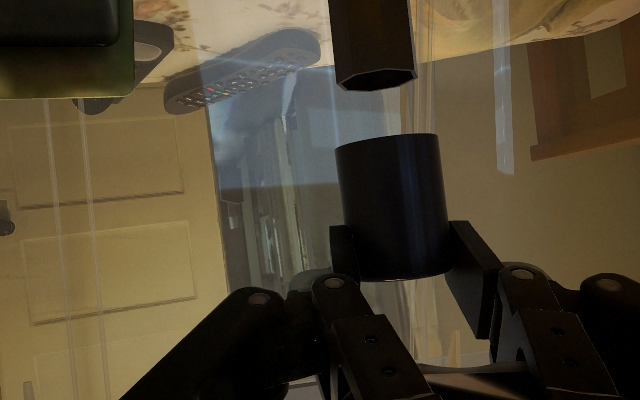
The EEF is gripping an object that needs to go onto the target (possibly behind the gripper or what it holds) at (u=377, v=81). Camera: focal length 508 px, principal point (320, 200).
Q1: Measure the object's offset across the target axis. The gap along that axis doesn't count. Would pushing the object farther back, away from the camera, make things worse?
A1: No

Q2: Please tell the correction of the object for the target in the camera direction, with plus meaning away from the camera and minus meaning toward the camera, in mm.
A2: +6.8 mm
